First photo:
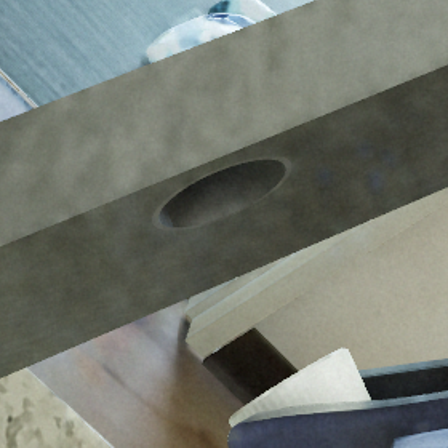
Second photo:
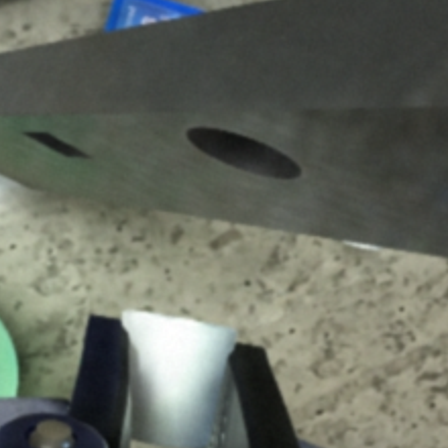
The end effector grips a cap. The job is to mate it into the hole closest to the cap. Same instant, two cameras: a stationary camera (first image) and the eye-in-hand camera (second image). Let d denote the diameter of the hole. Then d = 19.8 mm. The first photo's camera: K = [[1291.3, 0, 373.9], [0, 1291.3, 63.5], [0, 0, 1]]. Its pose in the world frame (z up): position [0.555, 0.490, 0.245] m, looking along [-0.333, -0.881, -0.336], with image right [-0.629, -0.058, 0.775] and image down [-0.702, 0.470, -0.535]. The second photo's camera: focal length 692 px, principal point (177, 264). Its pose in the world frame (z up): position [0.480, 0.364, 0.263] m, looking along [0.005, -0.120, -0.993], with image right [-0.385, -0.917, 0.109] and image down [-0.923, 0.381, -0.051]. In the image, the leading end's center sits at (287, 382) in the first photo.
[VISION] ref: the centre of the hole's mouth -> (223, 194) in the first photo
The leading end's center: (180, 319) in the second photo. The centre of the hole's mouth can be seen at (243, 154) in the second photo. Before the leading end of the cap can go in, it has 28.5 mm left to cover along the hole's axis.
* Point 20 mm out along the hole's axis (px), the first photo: (276, 318)
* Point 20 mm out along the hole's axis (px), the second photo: (199, 269)
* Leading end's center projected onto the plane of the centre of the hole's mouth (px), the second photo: (241, 158)
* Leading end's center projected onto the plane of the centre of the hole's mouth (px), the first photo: (211, 203)

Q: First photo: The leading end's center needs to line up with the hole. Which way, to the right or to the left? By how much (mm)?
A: 2 mm right

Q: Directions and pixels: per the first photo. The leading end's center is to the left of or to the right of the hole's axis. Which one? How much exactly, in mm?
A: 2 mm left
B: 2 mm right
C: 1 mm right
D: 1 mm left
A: A

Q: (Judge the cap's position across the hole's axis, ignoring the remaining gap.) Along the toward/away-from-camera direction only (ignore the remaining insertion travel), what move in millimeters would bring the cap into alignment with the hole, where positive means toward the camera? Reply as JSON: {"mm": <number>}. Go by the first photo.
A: {"mm": 2}

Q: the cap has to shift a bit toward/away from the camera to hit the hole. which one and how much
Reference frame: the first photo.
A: toward, 2 mm

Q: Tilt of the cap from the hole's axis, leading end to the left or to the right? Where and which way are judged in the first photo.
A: Left

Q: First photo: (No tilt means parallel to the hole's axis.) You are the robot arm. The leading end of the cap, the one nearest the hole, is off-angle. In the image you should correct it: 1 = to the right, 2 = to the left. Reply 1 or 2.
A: 1

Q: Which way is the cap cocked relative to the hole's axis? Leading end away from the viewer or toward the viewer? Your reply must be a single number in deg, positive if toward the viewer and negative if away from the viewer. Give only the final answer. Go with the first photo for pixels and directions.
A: 8

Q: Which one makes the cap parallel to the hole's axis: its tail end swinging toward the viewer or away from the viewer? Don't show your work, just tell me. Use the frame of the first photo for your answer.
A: Toward

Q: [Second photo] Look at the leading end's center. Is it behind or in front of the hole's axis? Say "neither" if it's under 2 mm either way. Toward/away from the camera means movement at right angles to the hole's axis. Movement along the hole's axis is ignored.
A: Behind

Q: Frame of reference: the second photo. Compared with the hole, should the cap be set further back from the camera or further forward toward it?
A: Further forward
